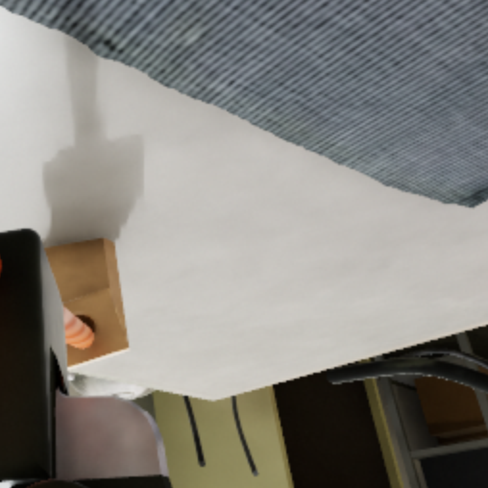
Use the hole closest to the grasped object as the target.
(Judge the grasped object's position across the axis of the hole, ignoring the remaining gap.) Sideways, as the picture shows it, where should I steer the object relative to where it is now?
Further left
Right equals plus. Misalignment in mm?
2.0 mm
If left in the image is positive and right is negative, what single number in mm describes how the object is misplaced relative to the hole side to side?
-2.0 mm
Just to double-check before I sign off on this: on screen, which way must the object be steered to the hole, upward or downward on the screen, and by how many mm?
Upward, 3.1 mm
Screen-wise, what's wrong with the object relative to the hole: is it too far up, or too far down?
It's too far down on the screen.
